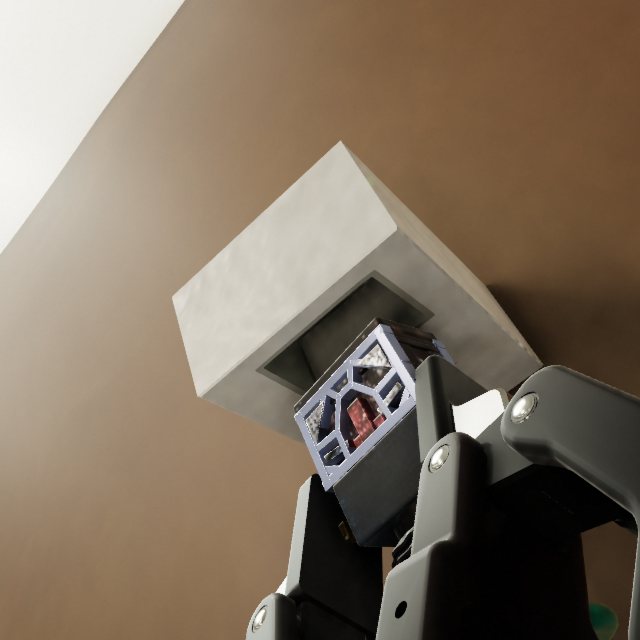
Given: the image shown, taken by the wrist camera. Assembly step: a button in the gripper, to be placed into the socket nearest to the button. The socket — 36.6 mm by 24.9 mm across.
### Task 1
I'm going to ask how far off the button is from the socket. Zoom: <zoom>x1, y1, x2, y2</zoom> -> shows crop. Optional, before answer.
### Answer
<zoom>200, 190, 510, 500</zoom>
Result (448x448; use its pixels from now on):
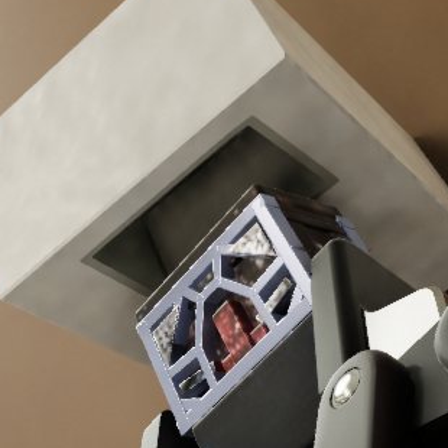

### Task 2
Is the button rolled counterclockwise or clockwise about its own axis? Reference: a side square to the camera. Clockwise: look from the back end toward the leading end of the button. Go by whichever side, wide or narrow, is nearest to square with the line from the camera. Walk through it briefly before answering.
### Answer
Across its leading end, its midline runs from [173, 322] to [298, 191]
Square to the camera, that would run from [147, 308] to [320, 210]
So it's rolled about 29° counterclockwise
Final answer: counterclockwise

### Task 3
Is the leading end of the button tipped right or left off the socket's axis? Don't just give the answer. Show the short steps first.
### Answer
Leading end at [233, 259]
20 mm back along its center line: [284, 348]
If it were straight, that would be at [276, 347]
The difference has a component of 6.5 px right
At about 6.08 px/mm, that's 6.5 / 6.08 = 1.1 mm
Its back end leans asin(1.1 / 20) = 3° that way, so its leading end points left
Final answer: left

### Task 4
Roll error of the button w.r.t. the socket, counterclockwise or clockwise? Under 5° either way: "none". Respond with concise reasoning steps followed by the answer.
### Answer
Across its leading end, its midline runs from [173, 322] to [298, 191]
Matched to the socket, that would run from [162, 318] to [309, 196]
So it's rolled about 11° counterclockwise
Final answer: counterclockwise

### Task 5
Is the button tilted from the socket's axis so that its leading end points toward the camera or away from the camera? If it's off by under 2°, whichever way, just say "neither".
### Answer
toward

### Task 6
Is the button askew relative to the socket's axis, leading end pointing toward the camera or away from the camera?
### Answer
toward

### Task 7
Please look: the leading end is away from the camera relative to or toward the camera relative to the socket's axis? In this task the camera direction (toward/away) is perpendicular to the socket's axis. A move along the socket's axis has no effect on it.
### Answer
away

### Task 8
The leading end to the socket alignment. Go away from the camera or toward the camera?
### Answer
toward

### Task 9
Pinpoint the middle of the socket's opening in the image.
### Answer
[211, 219]

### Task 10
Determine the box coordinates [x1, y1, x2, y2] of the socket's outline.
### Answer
[89, 120, 328, 304]

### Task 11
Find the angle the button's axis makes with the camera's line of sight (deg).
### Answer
57°

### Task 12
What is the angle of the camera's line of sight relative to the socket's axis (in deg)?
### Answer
51°

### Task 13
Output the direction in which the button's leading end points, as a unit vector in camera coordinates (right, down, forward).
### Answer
[-0.38, -0.69, 0.61]

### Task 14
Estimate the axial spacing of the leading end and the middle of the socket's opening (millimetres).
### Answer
3.9 mm

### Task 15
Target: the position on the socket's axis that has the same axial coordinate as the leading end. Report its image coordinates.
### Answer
[219, 235]

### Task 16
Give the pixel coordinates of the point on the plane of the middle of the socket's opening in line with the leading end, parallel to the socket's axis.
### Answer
[226, 243]

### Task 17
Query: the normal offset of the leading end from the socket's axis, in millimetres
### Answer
7.9 mm
